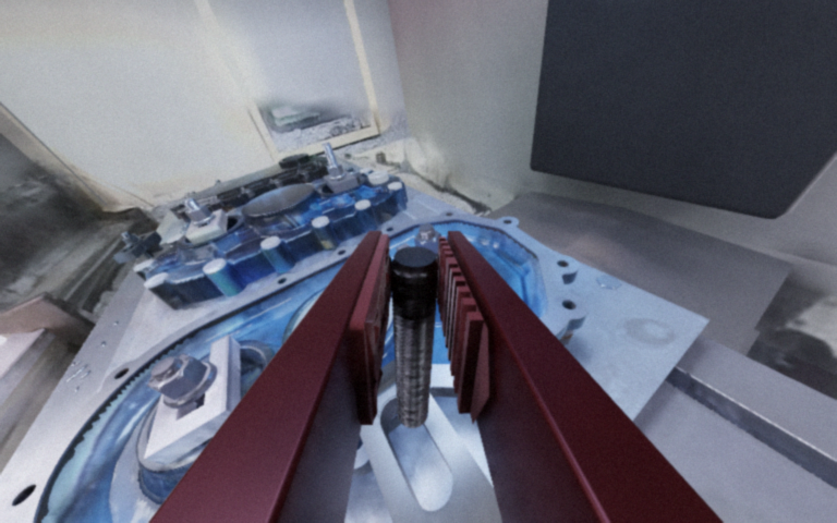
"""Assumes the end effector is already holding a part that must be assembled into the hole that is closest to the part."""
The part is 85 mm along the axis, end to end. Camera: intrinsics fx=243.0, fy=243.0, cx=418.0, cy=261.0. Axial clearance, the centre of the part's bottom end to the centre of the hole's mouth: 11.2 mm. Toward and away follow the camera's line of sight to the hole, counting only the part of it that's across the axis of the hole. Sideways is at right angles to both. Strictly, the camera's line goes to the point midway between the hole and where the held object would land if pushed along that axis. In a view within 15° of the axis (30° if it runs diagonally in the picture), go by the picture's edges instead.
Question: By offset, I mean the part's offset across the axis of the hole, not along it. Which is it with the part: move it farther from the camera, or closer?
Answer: Move it closer to the camera, 8 mm.

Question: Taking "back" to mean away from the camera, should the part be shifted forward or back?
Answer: forward

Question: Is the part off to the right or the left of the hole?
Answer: It's off to the right.

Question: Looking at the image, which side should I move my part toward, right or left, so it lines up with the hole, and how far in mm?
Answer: Left, 7 mm

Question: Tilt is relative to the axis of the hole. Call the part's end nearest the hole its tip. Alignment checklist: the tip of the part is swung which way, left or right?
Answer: left

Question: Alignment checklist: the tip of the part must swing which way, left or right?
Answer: right

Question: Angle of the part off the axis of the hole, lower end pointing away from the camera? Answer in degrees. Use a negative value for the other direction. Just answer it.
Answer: -1
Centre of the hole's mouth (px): (412, 445)
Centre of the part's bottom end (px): (412, 411)
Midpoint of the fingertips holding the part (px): (414, 265)
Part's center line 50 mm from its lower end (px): (413, 337)
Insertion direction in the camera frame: [0.17, 0.77, 0.61]
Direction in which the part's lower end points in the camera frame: [-0.02, 0.86, 0.51]
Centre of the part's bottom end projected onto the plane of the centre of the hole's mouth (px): (416, 419)
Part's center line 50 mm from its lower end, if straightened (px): (386, 354)
